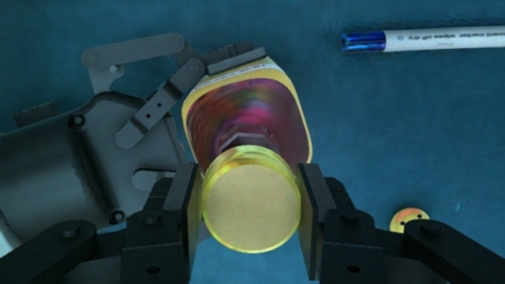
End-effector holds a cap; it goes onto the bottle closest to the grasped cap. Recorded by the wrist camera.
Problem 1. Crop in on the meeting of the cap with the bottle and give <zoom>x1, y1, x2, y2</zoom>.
<zoom>140, 110, 310, 280</zoom>
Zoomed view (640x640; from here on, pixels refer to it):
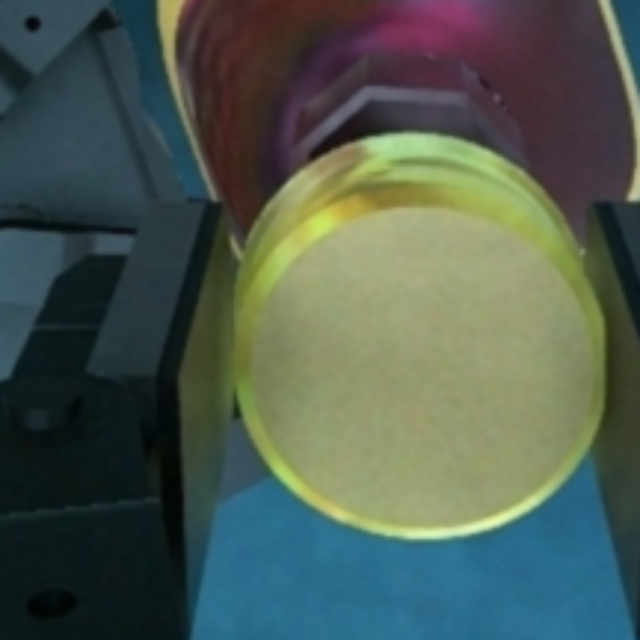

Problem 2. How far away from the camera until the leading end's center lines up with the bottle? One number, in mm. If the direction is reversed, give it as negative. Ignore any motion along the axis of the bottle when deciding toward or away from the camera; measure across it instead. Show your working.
Leading end at (411, 302), bottle at (407, 205)
Gap along the axis ≈ 24.8 mm
Pushed straight on, it lands at (407, 226)
Its miss has a component of 21.6 px further from the camera
Scale that way ≈ 8.88 px/mm
Offset = 21.6 / 8.88 = 2.4 mm
=> -2.4

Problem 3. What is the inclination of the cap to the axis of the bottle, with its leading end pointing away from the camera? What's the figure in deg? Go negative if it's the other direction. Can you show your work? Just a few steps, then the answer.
If it were straight, the cap would be seen about 19° from end-on
It's seen about 14° from end-on
Its tail end leans 19 - 14 = 5° nearer to the camera, so its leading end points further from the camera
=> 5

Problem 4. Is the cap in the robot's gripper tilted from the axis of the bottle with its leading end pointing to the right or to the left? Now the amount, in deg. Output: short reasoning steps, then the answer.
Leading end at (411, 302)
20 mm back along its center line: (415, 360)
If it were straight, that would be at (414, 380)
The difference has a component of 2.1 px to the right
At about 11.9 px/mm, that's 2.1 / 11.9 = 0.2 mm
Its tail end leans asin(0.2 / 20) = 1° that way, so its leading end points to the left
=> 1 degree left
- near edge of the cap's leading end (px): (403, 129)
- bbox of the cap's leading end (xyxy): [235, 131, 585, 466]
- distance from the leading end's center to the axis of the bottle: 2.4 mm
